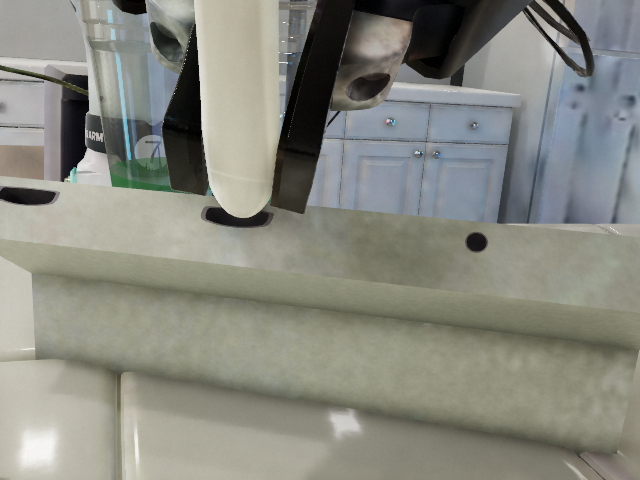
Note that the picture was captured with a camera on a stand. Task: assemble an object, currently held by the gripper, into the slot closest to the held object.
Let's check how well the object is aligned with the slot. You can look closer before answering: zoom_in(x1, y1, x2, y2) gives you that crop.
zoom_in(70, 30, 380, 340)
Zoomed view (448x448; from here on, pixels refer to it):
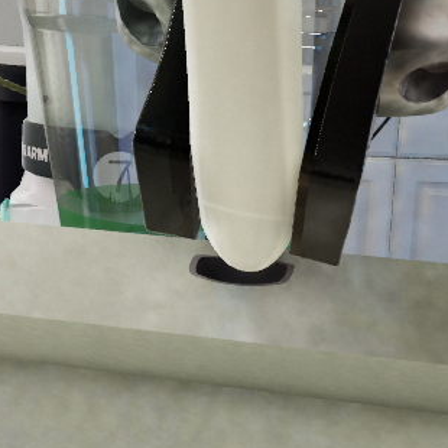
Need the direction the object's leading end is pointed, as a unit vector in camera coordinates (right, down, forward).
[-0.11, 0.34, 0.94]
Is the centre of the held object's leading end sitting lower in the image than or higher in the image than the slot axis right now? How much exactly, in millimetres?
lower, 2.7 mm
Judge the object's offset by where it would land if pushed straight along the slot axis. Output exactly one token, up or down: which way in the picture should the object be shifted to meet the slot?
up
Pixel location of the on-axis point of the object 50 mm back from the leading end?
(244, 81)
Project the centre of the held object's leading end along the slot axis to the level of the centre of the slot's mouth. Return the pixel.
(260, 286)
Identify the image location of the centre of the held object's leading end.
(247, 266)
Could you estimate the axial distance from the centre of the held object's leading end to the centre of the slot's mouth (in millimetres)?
8.1 mm
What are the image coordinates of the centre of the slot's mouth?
(240, 271)
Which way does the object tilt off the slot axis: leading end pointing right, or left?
left
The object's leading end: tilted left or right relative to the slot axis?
left
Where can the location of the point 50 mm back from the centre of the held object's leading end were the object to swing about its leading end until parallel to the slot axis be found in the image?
(120, 76)
